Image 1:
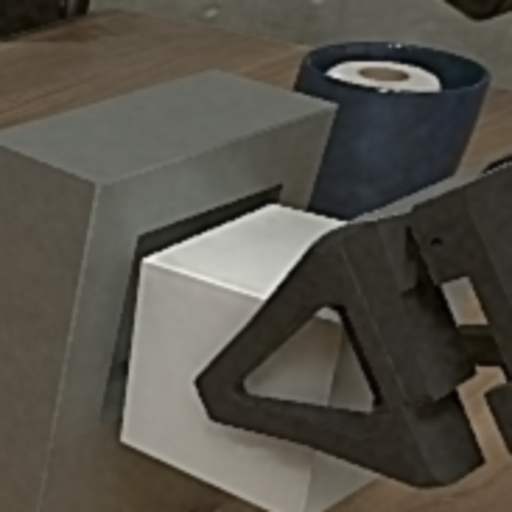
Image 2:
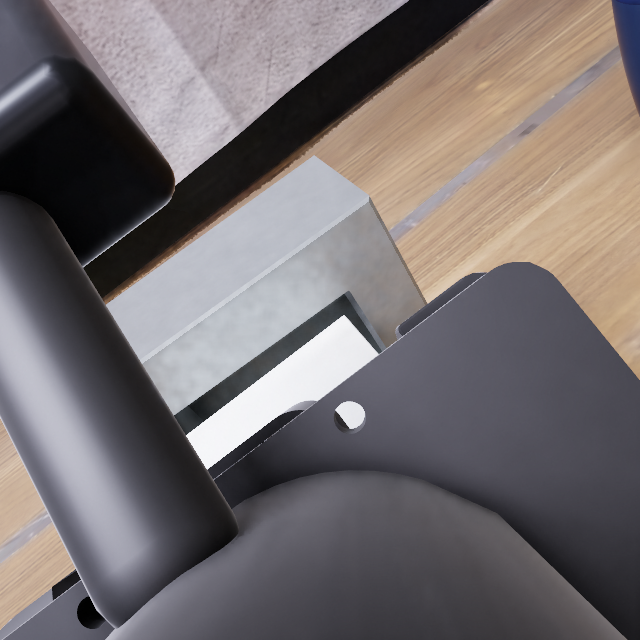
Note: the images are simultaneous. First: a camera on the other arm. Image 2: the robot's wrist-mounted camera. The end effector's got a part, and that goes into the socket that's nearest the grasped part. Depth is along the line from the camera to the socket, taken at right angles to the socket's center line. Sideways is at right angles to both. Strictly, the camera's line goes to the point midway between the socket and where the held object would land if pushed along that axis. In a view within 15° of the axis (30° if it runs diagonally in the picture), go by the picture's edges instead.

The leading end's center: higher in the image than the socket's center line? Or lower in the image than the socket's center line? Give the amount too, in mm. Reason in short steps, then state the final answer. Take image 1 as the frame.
Leading end at (195, 323), socket at (188, 307)
Gap along the axis ≈ 5.1 mm
Pushed straight in, it lands at (182, 317)
Its miss has a component of 11.6 px down in the image
Scale that way ≈ 3.14 px/mm
Offset = 11.6 / 3.14 = 3.7 mm
Answer: Lower, 3.7 mm
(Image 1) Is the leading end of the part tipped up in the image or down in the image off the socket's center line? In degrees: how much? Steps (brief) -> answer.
Leading end at (195, 323)
50 mm back along its center line: (339, 375)
If it were straight, that would be at (334, 389)
The difference has a component of 15.2 px up in the image
At about 3.51 px/mm, that's 15.2 / 3.51 = 4.3 mm
Its rear end leans asin(4.3 / 50) = 5° that way, so its leading end points down in the image
Answer: Down, 5°
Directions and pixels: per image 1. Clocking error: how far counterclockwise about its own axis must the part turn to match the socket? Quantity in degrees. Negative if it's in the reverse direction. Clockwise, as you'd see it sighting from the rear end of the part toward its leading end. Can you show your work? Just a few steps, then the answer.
Across its leading end, its midline runs from (182, 409) to (209, 230)
Matched to the socket, that would run from (181, 410) to (210, 229)
So it's rolled about 1° counterclockwise
Answer: -1
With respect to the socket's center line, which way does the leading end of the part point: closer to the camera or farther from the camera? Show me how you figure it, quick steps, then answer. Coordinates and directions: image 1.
If it were straight, the part would be seen about 61° from end-on
It's seen about 60° from end-on
Its rear end leans 61 - 60 = 1° closer to the camera, so its leading end points farther from the camera
Answer: Farther
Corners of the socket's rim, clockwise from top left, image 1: (138, 235), (283, 183), (230, 368), (97, 428)
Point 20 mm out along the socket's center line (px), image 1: (240, 331)
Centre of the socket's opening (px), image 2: (312, 420)
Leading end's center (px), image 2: (317, 438)
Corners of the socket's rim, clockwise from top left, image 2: (164, 422), (349, 290), (432, 419), (283, 526)
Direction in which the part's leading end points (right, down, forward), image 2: [-0.31, -0.40, 0.86]
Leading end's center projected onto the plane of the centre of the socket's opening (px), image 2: (312, 429)
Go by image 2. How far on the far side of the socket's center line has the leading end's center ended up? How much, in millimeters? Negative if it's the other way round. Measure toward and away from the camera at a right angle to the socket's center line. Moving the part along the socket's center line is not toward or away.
3.4
